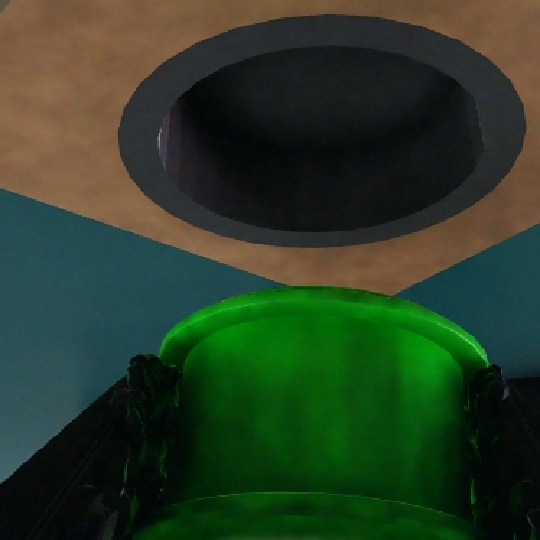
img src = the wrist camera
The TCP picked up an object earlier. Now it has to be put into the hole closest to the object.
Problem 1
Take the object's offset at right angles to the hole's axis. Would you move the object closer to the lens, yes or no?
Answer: Yes
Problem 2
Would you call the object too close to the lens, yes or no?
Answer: No
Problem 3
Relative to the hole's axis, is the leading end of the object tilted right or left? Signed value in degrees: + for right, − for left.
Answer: 4
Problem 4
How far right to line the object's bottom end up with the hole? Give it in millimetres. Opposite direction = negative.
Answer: 0.8
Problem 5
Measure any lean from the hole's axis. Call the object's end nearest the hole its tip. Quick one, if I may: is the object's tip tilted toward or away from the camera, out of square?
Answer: Away
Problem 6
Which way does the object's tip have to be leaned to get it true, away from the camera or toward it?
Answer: Toward
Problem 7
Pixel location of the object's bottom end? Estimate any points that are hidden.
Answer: (324, 356)
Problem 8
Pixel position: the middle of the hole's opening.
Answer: (323, 152)
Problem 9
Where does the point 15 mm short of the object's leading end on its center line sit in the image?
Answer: (317, 503)
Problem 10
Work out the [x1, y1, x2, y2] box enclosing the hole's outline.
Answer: [158, 45, 485, 232]
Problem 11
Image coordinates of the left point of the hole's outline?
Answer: (160, 159)
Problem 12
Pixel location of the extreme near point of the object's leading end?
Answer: (320, 275)
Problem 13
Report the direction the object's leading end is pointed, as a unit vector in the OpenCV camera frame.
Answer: [0.04, -0.77, 0.64]
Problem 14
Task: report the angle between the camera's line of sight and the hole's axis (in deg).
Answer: 56°
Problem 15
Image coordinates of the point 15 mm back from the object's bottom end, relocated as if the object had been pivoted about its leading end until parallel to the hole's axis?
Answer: (329, 506)
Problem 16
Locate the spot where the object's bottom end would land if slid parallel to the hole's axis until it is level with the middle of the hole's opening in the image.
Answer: (317, 197)
